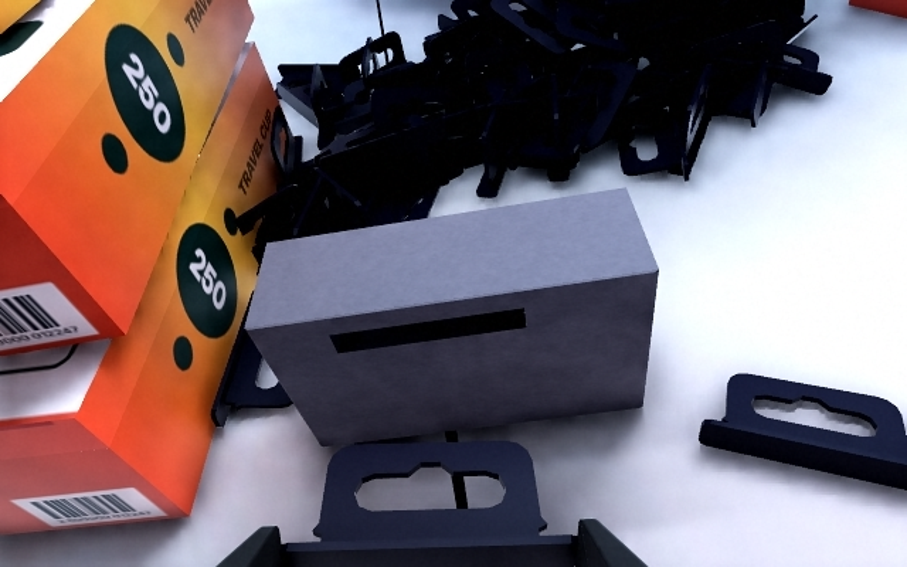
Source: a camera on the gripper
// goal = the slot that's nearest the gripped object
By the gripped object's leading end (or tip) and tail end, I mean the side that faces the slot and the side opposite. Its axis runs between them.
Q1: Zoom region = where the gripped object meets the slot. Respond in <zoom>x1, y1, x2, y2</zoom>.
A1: <zoom>220, 107, 680, 567</zoom>
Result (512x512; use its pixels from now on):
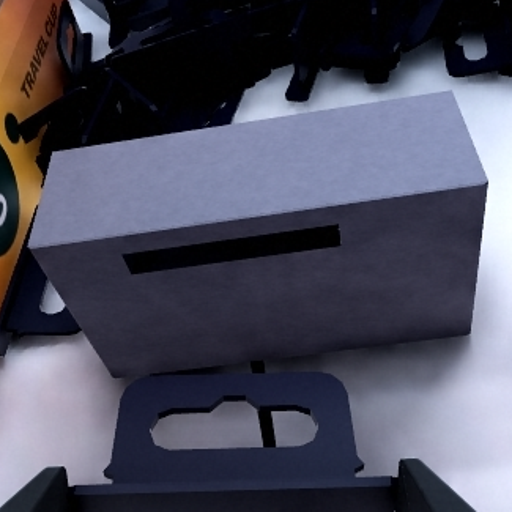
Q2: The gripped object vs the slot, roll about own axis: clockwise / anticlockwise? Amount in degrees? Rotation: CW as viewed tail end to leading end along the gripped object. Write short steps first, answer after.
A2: Across its leading end, its midline runs from [133, 379] to [335, 374]
Matched to the slot, that would run from [136, 389] to [334, 363]
So it's rolled about 10° clockwise
So: Clockwise, 10 degrees
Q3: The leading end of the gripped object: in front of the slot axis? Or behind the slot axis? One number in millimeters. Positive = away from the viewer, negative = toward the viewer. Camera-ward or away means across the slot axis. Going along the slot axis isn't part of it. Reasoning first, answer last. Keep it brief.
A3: Leading end at [234, 376], slot at [231, 250]
Gap along the axis ≈ 28.1 mm
Pushed straight in, it lands at [232, 259]
Its miss has a component of 9.1 px away from the viewer
Scale that way ≈ 2.96 px/mm
Offset = 9.1 / 2.96 = 3.1 mm
So: 3.1
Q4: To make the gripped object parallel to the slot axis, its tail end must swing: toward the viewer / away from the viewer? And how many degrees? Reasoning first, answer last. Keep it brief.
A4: Leading end at [234, 376]
20 mm back along its center line: [234, 479]
If it were straight, that would be at [236, 485]
The difference has a component of 5.5 px toward the viewer
At about 2.38 px/mm, that's 5.5 / 2.38 = 2.3 mm
Its tail end leans asin(2.3 / 20) = 7° that way, so its leading end points away from the viewer
So: Away, 7 degrees
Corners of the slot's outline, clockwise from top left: [121, 254], [338, 224], [341, 246], [131, 274]
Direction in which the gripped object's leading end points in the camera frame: [-0.03, -0.63, 0.78]
